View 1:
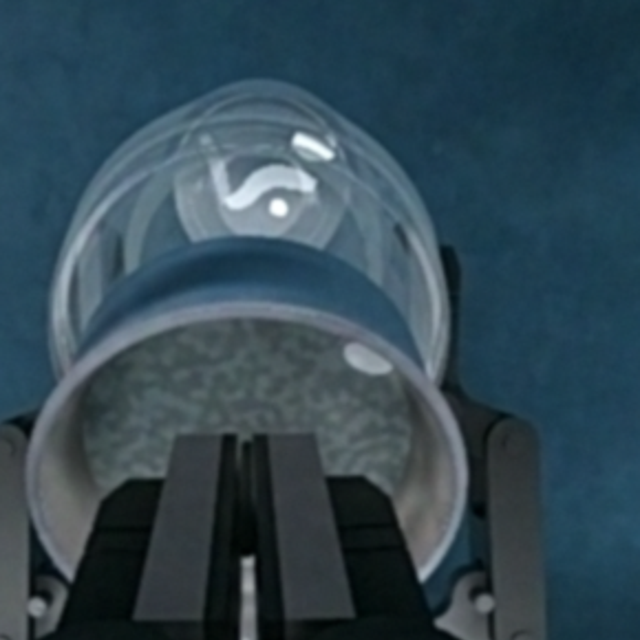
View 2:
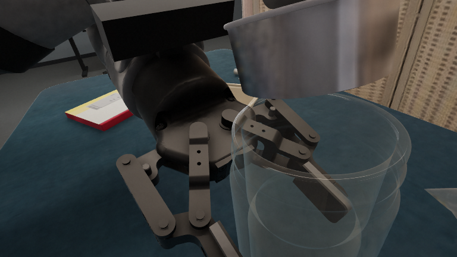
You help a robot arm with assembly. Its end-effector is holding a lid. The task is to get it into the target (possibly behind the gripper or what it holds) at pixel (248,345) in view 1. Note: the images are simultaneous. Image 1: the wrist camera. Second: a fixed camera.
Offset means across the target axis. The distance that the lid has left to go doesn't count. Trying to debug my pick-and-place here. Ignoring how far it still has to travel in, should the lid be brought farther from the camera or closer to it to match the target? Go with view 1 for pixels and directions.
Closer

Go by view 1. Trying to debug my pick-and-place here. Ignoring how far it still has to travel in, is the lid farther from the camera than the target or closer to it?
Farther

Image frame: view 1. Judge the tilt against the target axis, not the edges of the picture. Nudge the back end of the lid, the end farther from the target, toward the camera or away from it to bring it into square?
Toward the camera

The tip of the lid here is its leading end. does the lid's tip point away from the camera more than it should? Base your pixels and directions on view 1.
no

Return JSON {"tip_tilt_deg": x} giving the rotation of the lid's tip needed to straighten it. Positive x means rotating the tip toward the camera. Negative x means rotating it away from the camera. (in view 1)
{"tip_tilt_deg": -11}

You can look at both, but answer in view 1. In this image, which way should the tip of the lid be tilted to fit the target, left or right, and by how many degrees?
Right, 2 degrees

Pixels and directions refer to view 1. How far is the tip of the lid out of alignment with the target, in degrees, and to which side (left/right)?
2 degrees, left
